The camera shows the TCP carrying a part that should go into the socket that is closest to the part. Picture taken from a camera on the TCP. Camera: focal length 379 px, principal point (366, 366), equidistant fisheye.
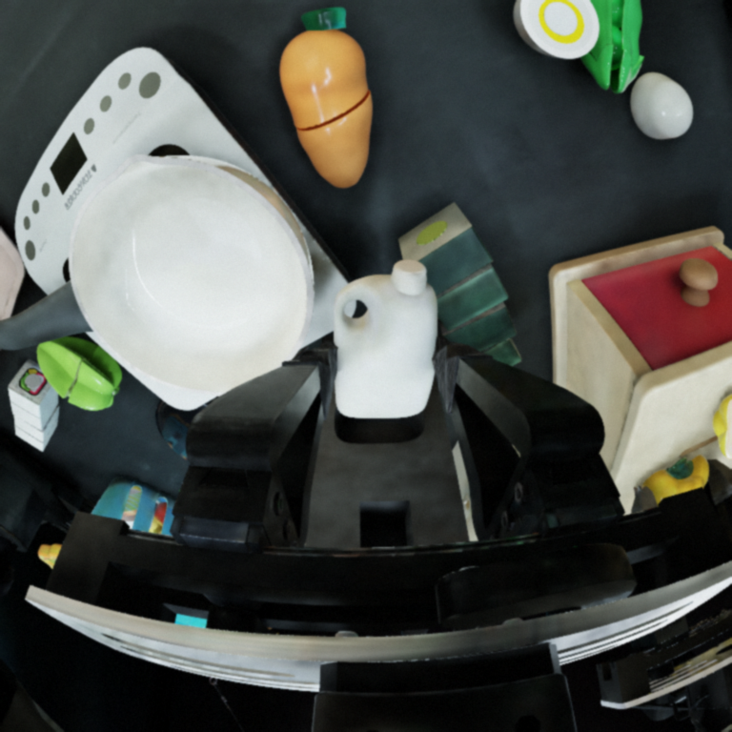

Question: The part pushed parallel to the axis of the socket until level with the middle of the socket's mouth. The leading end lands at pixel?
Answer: (379, 422)
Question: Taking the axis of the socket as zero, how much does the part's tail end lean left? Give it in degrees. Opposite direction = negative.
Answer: -1
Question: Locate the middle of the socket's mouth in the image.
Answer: (379, 419)
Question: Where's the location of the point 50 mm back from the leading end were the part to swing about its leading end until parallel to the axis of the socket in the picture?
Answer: (386, 305)
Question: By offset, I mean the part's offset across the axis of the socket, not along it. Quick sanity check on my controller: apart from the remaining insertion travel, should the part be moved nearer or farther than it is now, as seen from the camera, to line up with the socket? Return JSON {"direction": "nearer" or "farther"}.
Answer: {"direction": "farther"}
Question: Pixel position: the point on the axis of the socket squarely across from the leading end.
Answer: (381, 393)
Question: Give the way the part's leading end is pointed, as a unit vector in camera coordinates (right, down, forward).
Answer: [-0.03, 0.72, 0.69]
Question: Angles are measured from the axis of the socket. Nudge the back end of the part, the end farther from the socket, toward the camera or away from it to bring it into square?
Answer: Away from it
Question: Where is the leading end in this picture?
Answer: (381, 396)
